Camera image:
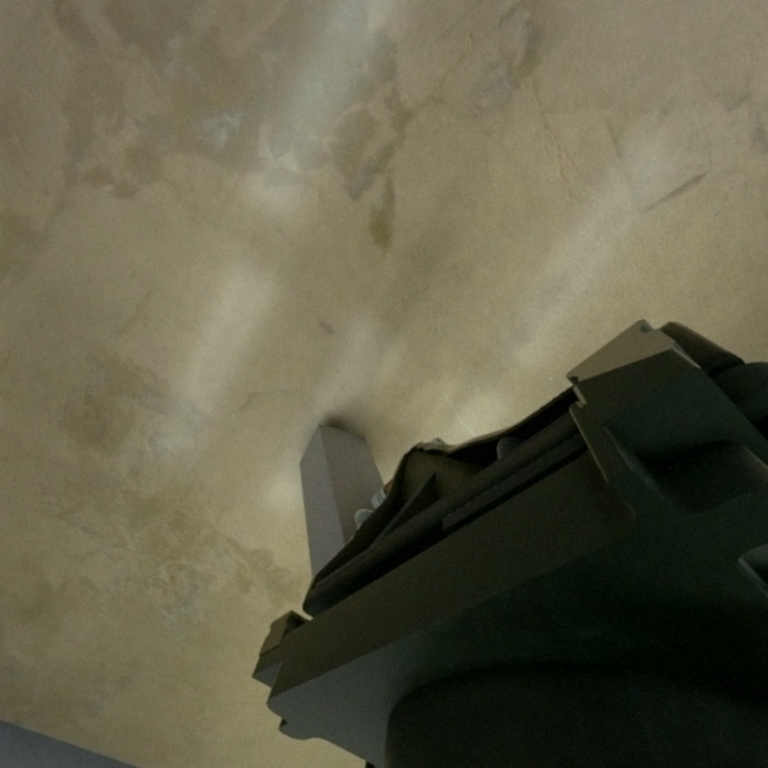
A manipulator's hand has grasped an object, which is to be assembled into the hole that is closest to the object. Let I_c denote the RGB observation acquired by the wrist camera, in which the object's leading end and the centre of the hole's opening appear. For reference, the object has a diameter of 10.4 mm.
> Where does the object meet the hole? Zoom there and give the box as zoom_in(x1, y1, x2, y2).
zoom_in(340, 440, 440, 540)
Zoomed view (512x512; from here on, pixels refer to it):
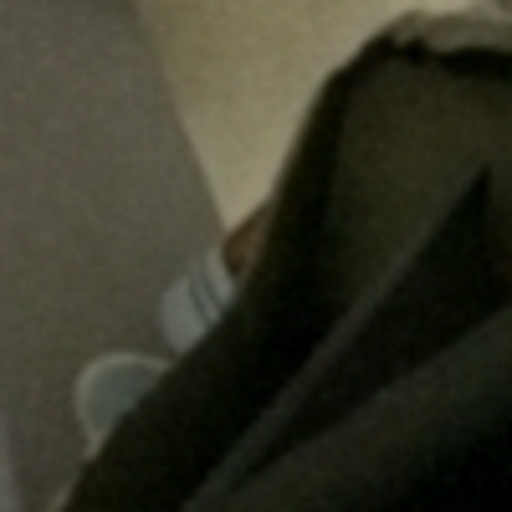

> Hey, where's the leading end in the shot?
x=201, y=342

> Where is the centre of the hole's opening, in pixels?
x=161, y=426

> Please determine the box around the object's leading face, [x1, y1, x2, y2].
[156, 293, 246, 393]

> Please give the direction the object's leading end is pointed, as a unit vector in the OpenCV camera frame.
[-0.65, 0.71, 0.27]

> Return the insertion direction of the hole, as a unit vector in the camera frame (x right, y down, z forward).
[-0.45, 0.85, 0.29]

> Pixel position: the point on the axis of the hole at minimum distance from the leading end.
x=186, y=386

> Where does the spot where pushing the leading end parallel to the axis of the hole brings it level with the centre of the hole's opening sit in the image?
x=178, y=381

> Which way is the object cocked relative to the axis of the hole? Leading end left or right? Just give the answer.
Left

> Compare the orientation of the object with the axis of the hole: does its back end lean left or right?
Right

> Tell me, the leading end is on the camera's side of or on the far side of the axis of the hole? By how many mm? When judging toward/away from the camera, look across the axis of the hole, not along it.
Far side, 6.6 mm

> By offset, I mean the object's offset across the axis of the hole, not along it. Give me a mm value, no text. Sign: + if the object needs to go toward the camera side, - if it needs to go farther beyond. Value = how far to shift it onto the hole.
6.6
